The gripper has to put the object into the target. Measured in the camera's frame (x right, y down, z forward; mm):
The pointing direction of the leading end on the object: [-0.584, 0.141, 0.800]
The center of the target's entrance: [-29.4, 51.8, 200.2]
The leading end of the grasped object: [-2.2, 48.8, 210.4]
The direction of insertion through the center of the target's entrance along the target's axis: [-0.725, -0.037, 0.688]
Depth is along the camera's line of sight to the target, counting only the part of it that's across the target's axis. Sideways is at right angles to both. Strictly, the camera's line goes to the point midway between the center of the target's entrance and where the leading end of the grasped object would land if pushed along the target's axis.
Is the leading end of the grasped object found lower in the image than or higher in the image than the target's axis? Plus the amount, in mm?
13.0 mm higher
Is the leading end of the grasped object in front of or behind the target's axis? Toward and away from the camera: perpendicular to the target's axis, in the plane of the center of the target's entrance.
Behind
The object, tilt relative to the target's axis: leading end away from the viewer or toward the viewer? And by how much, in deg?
13° away
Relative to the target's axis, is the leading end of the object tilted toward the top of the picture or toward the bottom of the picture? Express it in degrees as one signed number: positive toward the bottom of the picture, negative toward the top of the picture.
6
